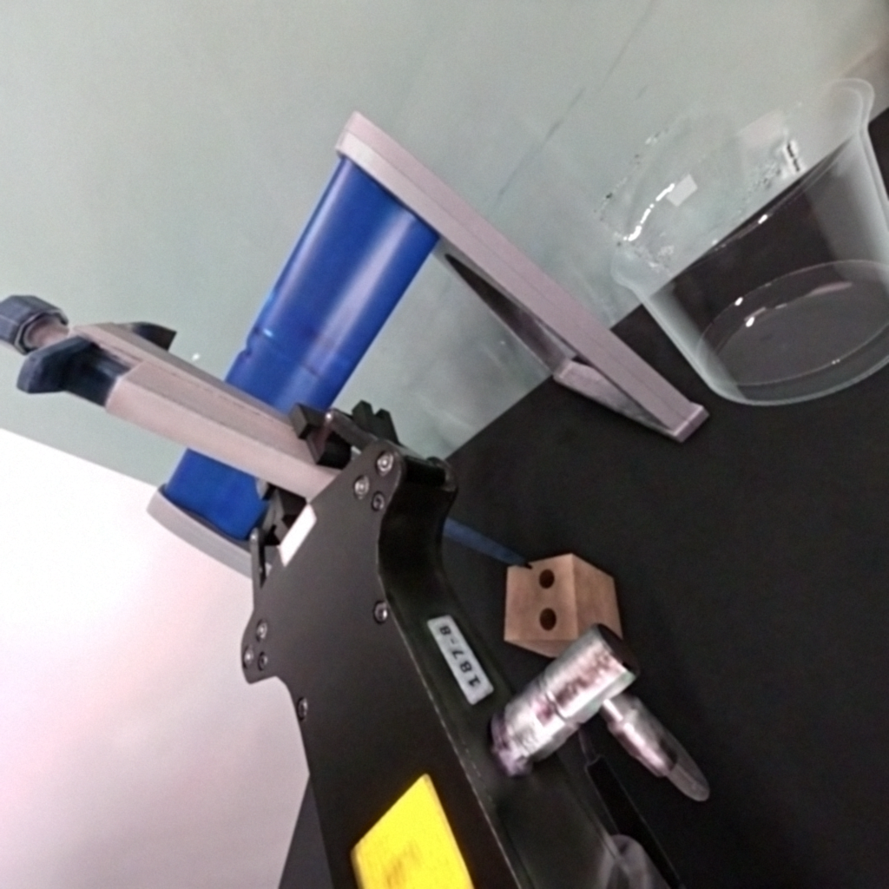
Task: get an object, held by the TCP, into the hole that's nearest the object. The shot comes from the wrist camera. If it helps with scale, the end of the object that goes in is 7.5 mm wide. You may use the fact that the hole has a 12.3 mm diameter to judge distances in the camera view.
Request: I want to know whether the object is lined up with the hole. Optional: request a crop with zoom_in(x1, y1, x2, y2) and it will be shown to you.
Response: zoom_in(480, 510, 580, 610)
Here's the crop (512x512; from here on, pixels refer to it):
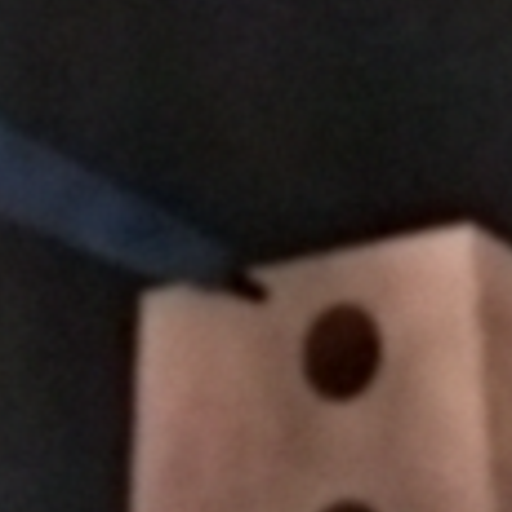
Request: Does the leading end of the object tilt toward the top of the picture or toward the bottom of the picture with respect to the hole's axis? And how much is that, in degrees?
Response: 1 degree up
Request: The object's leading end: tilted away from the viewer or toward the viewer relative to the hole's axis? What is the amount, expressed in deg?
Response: 1 degree away
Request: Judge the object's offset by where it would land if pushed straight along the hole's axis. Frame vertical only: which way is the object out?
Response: Toward the top
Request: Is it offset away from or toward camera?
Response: Away
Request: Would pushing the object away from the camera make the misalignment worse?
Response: Yes
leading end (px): (261, 295)
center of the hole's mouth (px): (341, 351)
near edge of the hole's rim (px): (378, 371)
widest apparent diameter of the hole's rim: 103 px
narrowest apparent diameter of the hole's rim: 81 px
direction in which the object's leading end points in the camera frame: [0.78, 0.48, 0.40]
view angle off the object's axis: 43 degrees
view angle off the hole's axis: 41 degrees
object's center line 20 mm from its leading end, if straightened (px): (148, 237)
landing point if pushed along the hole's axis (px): (322, 326)
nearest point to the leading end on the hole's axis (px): (279, 320)
